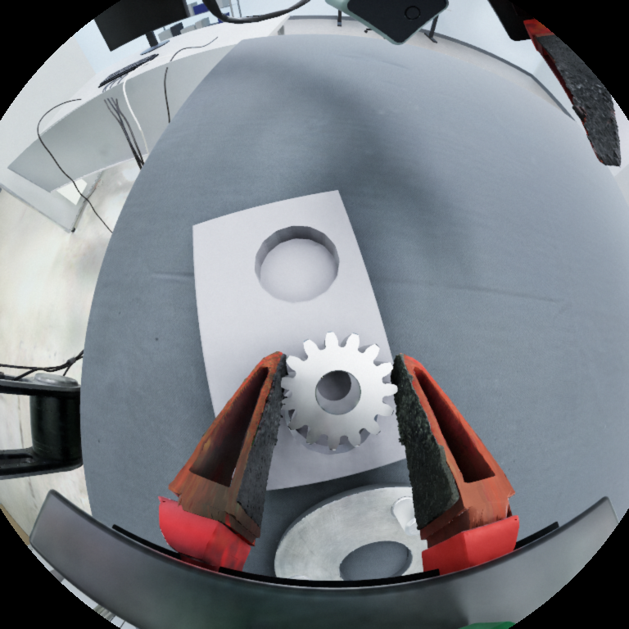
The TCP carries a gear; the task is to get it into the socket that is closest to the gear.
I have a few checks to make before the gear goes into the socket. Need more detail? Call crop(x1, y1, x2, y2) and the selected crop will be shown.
crop(230, 230, 500, 500)
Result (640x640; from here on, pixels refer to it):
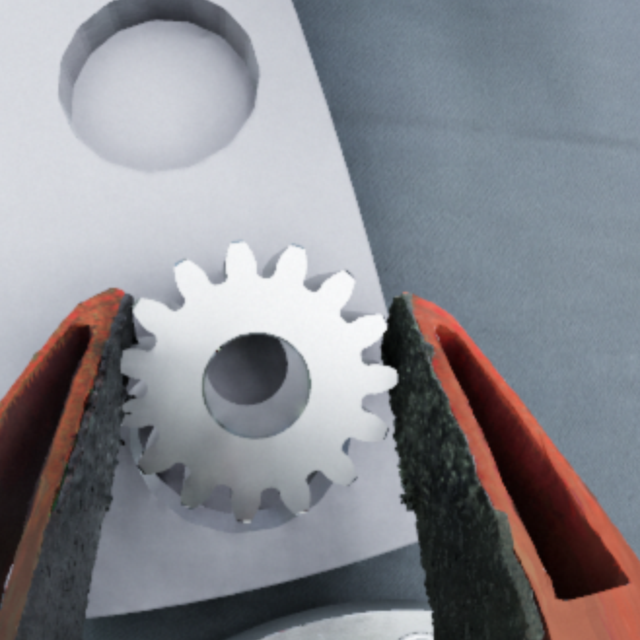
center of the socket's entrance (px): (241, 427)
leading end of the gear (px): (246, 365)
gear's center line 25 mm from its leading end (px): (256, 386)
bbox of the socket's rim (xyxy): [129, 316, 353, 532]

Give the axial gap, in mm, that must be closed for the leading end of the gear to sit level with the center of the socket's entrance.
Can't tell exactly from nearly end-on: roughly 2 to 15 mm. A side view would settle it.
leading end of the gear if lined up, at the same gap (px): (245, 436)
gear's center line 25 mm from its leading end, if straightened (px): (257, 372)
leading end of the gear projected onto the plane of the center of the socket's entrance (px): (243, 362)

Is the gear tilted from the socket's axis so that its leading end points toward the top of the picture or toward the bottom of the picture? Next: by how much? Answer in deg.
up, 4°

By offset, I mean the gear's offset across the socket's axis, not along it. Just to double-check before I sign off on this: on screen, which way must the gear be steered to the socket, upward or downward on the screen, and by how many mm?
Downward, 13.3 mm
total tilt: 5°
